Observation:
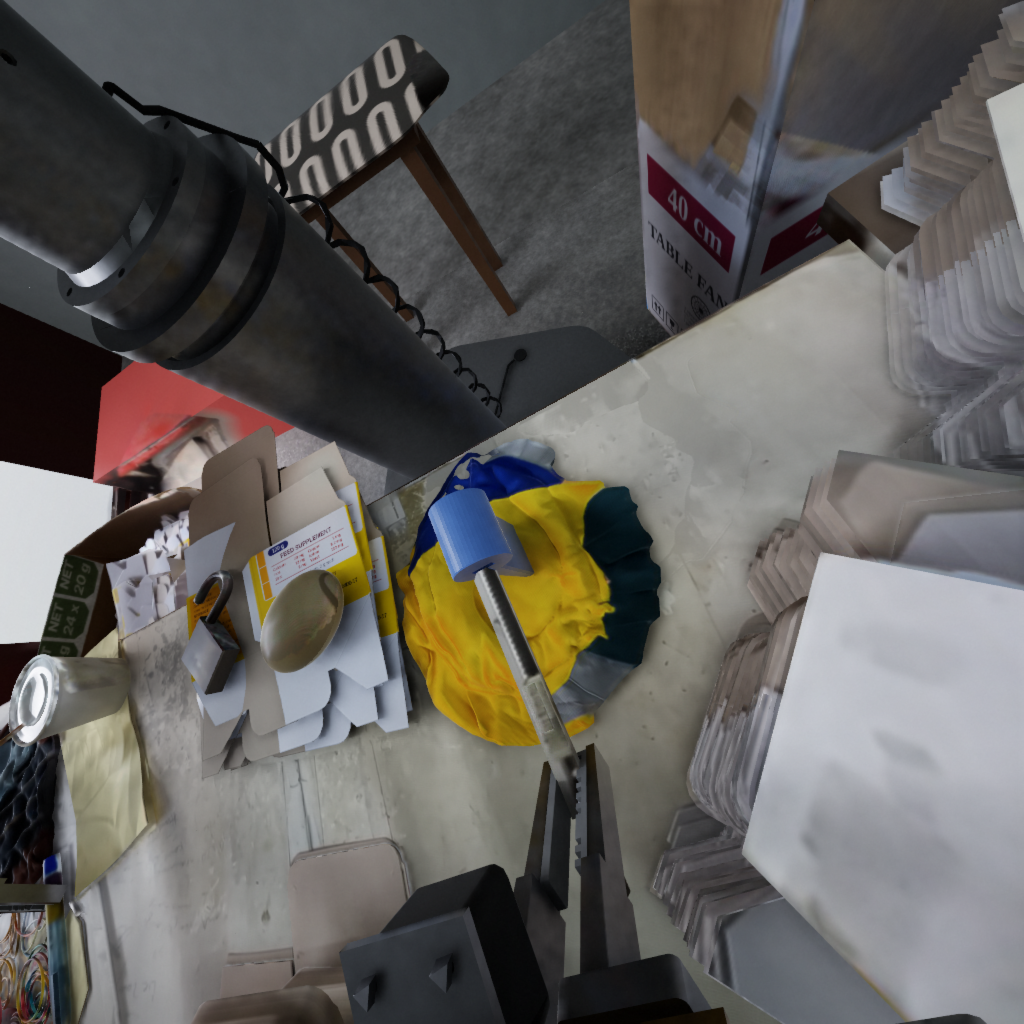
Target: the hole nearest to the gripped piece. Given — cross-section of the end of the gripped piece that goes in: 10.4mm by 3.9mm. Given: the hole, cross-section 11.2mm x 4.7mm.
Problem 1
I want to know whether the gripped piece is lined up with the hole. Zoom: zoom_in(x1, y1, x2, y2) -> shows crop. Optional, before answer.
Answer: zoom_in(410, 520, 540, 650)
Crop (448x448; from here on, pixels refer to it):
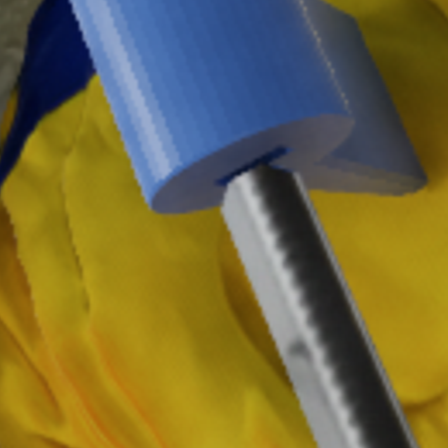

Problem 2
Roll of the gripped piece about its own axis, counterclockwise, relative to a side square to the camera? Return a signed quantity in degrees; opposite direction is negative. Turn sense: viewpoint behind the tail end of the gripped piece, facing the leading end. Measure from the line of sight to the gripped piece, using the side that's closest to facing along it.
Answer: 23.1

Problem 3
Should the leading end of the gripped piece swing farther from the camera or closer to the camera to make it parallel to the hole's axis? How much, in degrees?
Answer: farther, 0.9°

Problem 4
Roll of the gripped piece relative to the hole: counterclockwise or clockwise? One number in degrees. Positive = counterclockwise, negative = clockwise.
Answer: 1.0

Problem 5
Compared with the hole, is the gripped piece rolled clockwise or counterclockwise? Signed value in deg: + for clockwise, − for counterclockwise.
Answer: -1.0

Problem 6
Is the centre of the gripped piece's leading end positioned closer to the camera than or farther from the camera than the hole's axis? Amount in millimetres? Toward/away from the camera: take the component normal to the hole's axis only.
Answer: closer, 7.5 mm

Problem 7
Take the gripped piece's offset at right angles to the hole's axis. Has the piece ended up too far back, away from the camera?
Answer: No

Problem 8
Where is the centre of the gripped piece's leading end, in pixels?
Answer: [252, 173]

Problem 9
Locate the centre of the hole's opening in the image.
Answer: [253, 166]

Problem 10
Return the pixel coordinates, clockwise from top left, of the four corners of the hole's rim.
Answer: [211, 183], [280, 145], [295, 148], [227, 185]

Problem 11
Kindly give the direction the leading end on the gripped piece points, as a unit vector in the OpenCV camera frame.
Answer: [-0.41, -0.85, 0.33]

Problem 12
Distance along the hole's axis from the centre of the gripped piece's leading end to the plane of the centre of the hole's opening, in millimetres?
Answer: 2.8 mm

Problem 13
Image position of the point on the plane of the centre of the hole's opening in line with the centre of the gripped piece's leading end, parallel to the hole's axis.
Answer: [244, 153]
